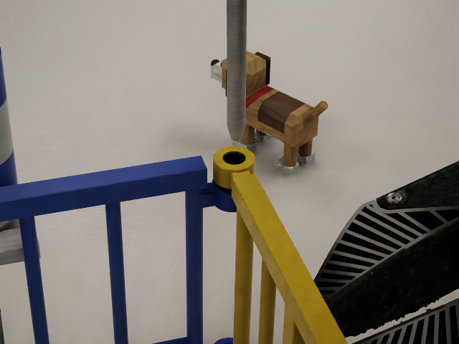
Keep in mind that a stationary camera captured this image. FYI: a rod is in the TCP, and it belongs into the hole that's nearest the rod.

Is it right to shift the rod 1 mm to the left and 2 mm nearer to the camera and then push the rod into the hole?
No. That move goes the wrong way. Shift the rod 1 mm to the left and 2 mm further from the camera. Then slide it straight in.
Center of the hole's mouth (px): (234, 157)
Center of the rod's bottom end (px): (236, 138)
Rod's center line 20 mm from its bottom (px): (236, 85)
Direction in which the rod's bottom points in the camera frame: [0.00, 0.81, 0.58]
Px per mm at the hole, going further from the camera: 1.8
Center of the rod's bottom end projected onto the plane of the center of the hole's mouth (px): (235, 160)
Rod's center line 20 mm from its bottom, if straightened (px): (237, 85)
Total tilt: 1.0 degrees
